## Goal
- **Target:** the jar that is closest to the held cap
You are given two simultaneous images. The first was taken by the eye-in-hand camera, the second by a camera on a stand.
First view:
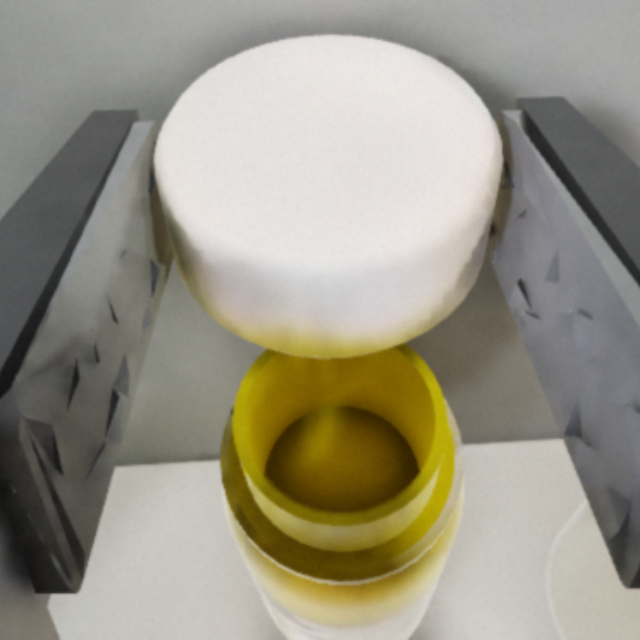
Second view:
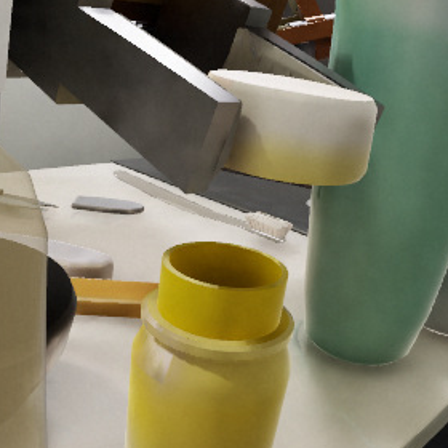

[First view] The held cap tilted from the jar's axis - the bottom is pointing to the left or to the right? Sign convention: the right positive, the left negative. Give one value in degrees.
-1
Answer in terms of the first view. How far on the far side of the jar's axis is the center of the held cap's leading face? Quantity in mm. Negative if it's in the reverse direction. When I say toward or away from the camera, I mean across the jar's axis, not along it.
9.4
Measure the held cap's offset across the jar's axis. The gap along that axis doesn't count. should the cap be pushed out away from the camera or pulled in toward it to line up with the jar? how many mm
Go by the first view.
pulled in toward the camera, 9.4 mm
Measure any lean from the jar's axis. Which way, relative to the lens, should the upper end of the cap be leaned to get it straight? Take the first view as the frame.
Toward the lens
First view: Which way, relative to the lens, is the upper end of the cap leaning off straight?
Away from the lens
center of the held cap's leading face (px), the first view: (327, 231)
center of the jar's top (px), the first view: (338, 414)
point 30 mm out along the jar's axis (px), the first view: (332, 270)
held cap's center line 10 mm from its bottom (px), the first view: (326, 160)
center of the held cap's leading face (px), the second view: (279, 159)
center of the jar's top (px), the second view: (225, 263)
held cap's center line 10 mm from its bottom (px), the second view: (288, 105)
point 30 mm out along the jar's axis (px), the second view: (246, 116)
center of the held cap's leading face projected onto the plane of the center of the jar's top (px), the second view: (259, 280)
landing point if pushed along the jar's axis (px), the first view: (333, 345)
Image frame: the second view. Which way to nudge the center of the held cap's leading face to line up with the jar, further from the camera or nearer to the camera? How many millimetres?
6.0 mm further
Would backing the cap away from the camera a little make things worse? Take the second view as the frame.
No
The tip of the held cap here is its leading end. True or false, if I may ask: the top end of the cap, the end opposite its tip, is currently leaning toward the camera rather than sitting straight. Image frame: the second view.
True
